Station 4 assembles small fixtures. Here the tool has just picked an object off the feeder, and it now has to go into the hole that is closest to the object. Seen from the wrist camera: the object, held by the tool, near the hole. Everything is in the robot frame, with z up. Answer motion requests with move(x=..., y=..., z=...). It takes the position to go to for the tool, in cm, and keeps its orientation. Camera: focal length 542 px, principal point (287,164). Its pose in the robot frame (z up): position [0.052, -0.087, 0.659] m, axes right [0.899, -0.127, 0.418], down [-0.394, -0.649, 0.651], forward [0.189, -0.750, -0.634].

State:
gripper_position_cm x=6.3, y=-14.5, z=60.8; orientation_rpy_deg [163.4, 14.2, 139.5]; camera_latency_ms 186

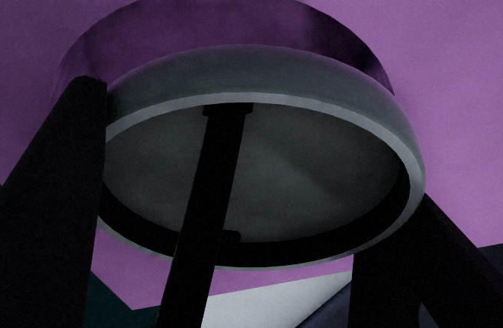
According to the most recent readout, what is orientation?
[163.4, 14.2, 139.5]
